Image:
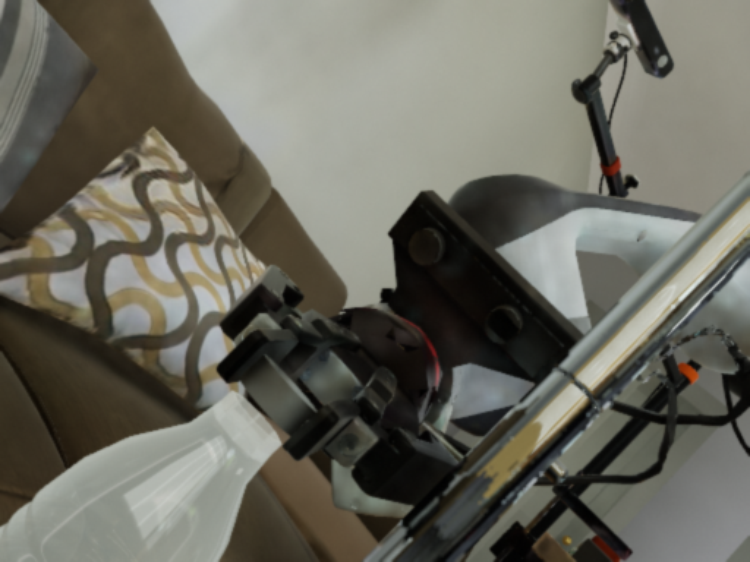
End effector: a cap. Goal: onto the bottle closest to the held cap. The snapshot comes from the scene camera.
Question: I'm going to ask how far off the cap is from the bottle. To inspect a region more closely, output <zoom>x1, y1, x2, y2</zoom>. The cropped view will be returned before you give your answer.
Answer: <zoom>170, 310, 320, 460</zoom>
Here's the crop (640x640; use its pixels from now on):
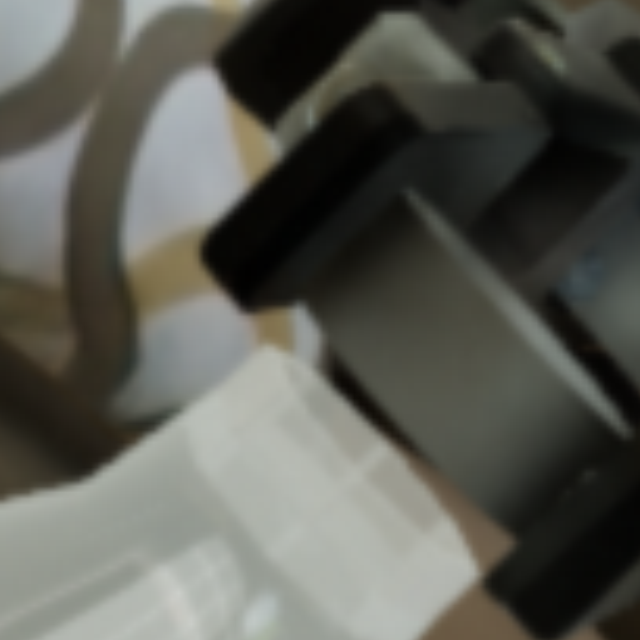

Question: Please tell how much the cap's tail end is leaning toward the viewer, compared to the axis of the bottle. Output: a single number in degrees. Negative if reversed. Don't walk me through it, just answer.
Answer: 0

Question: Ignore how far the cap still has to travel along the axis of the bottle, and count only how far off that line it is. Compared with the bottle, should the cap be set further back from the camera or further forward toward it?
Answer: Further forward

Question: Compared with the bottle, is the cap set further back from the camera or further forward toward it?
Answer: Further back
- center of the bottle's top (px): [373, 458]
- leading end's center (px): [416, 414]
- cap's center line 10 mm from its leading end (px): [504, 332]
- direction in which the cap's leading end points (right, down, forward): [-0.73, 0.67, -0.14]
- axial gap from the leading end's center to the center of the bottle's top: 2.8 mm
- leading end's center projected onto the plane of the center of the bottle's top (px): [391, 437]
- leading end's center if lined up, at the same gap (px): [399, 433]
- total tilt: 1 degree
